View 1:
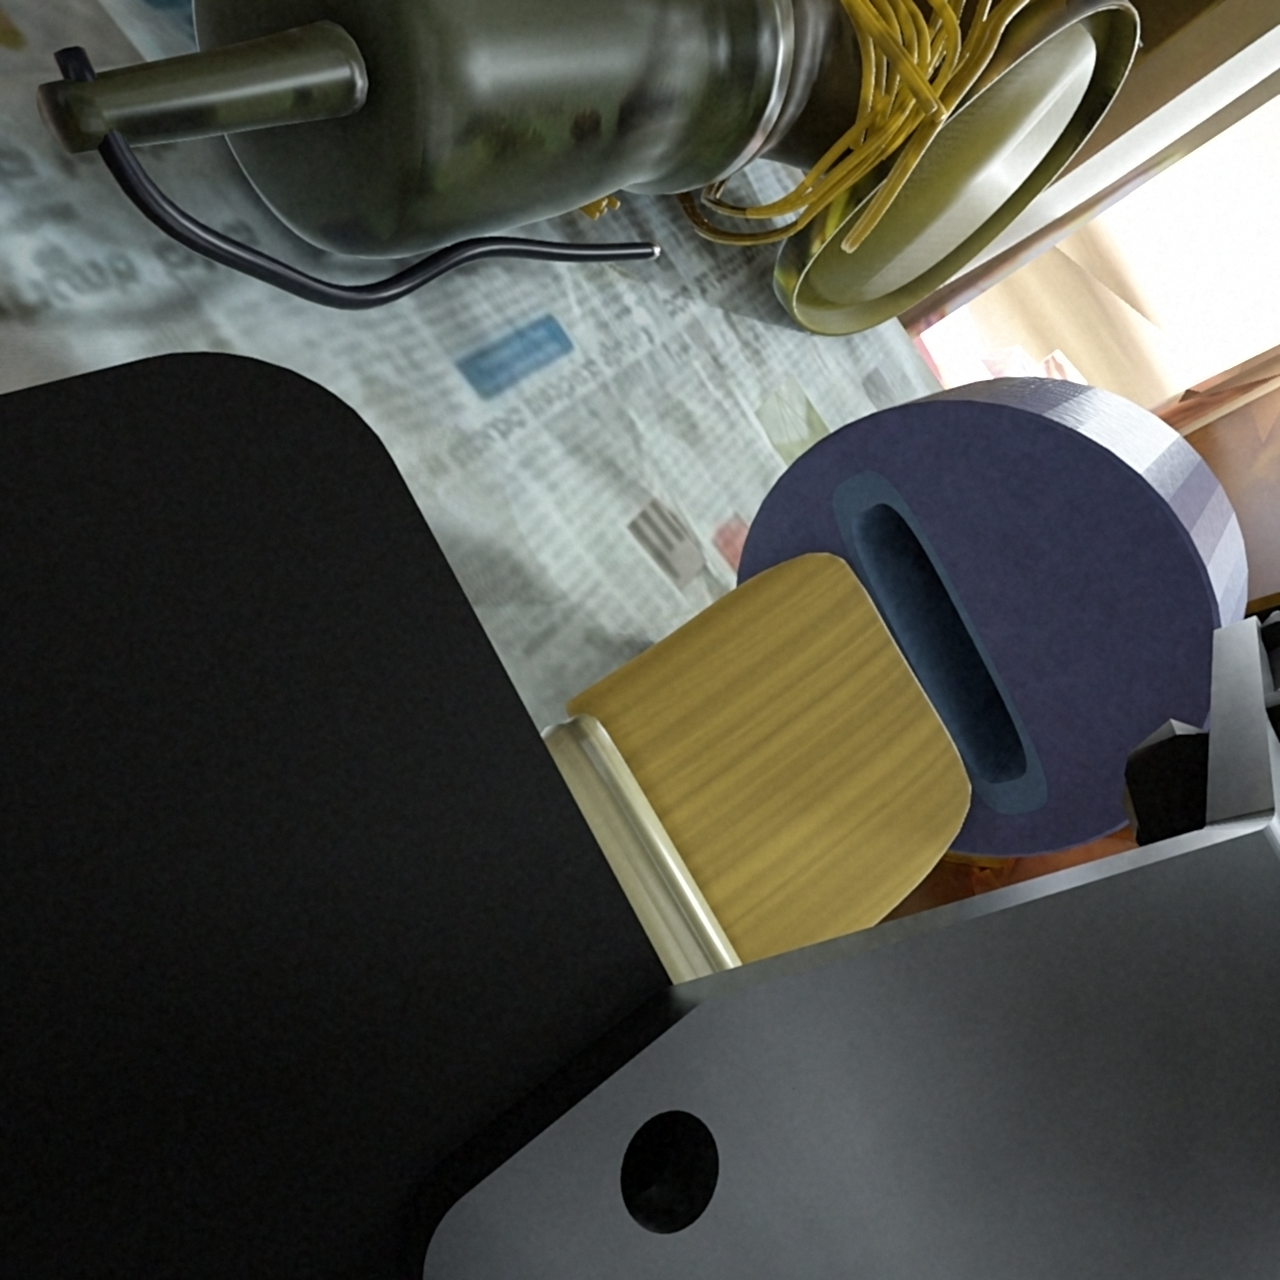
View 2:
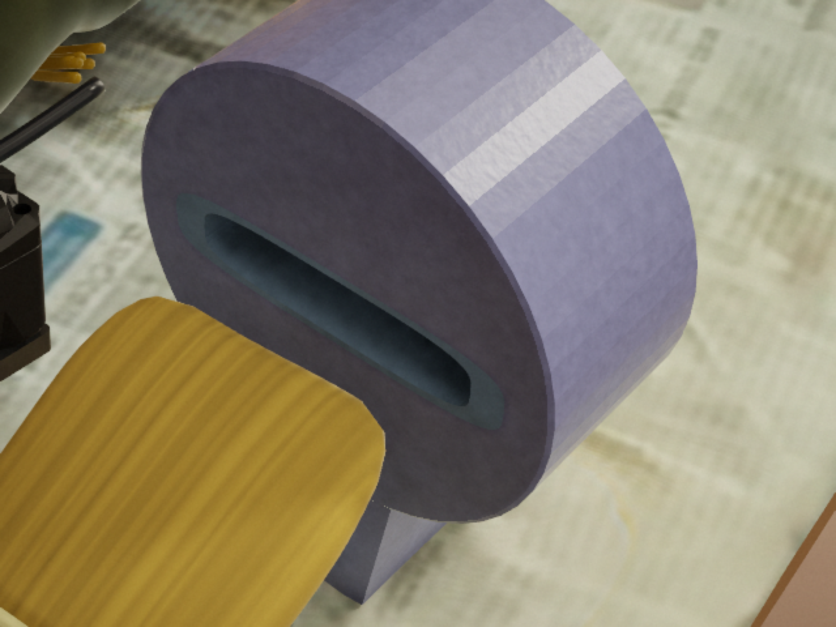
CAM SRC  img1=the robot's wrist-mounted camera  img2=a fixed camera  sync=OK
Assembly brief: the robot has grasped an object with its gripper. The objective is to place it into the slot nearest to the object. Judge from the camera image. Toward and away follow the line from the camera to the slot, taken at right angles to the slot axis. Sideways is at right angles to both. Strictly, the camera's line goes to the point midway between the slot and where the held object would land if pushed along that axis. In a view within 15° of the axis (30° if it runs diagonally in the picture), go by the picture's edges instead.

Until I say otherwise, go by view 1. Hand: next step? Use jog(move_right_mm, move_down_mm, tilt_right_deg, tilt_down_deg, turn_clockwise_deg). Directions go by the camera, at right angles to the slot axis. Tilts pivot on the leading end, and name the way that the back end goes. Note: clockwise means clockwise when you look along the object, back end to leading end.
jog(0.2, 0.0, 15, -14, 0)
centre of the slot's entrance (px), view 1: [937, 645]
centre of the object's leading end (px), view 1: [909, 670]
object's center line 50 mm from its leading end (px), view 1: [709, 819]
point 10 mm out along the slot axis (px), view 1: [918, 662]
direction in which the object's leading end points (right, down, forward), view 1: [0.77, -0.46, 0.43]
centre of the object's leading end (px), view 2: [275, 352]
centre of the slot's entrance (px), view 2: [332, 307]
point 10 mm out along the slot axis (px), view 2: [293, 338]
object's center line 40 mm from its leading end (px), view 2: [130, 545]
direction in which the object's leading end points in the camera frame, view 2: [0.56, -0.77, 0.29]
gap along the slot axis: 14.3 mm
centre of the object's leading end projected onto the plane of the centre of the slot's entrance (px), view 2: [331, 307]
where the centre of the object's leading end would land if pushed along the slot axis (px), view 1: [936, 645]
